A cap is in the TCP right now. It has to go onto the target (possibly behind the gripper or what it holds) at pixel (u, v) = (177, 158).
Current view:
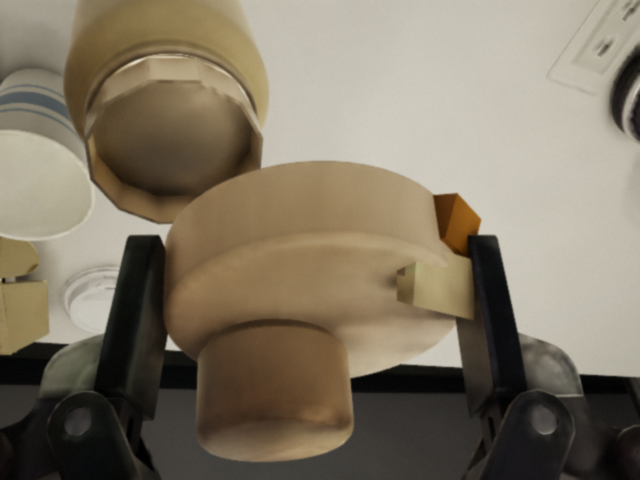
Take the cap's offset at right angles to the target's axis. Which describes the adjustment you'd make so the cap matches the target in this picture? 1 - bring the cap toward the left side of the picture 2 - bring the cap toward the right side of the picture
1

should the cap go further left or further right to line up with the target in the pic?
further left

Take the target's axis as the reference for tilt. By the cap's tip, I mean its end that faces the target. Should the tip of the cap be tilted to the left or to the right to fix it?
The tip should be tilted to the left.

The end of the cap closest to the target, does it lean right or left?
It leans right.

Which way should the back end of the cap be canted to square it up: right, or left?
It should be canted right.

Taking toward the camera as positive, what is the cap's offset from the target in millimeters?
17.0 mm

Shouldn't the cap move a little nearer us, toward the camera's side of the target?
No

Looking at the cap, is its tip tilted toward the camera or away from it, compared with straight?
toward

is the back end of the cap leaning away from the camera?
yes
